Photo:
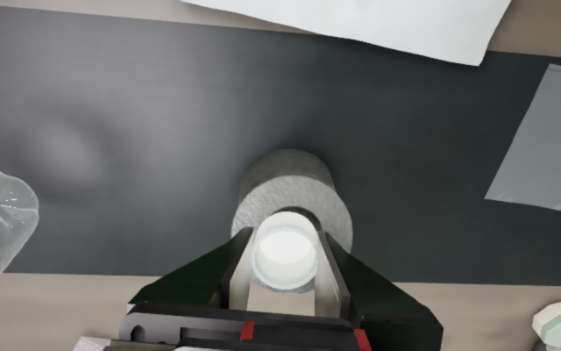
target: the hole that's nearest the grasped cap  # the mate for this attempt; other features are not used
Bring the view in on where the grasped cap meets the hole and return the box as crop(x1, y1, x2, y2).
crop(220, 170, 360, 310)
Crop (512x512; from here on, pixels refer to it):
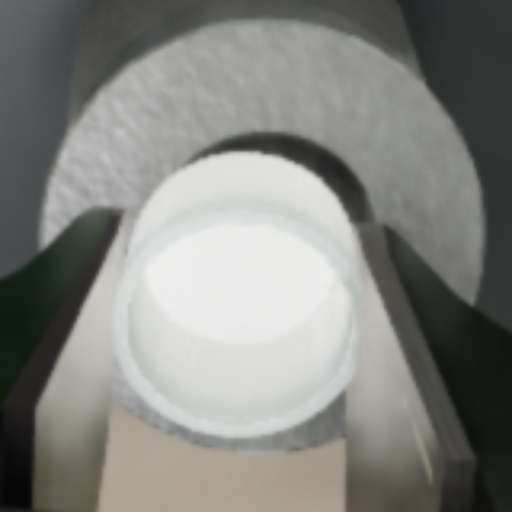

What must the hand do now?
Swing the grasped cap's tail end 3° right and 8° to the near side, pivoting on its leading end. Move the grasped cap 3.0 mm right. Then guide it straight in.

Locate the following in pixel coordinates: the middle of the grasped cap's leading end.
(242, 249)

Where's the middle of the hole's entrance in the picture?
(262, 242)

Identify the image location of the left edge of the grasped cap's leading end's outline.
(132, 259)

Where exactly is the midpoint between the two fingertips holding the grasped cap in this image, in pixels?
(237, 306)

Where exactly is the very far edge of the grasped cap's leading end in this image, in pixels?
(254, 349)

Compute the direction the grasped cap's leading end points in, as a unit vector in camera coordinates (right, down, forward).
[0.03, -0.27, 0.96]

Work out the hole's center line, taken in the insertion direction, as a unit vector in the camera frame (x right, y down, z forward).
[-0.01, -0.13, 0.99]

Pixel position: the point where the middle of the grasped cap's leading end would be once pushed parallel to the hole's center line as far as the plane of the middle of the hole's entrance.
(241, 242)

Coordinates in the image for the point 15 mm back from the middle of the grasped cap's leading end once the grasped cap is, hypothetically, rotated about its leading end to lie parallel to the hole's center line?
(245, 286)
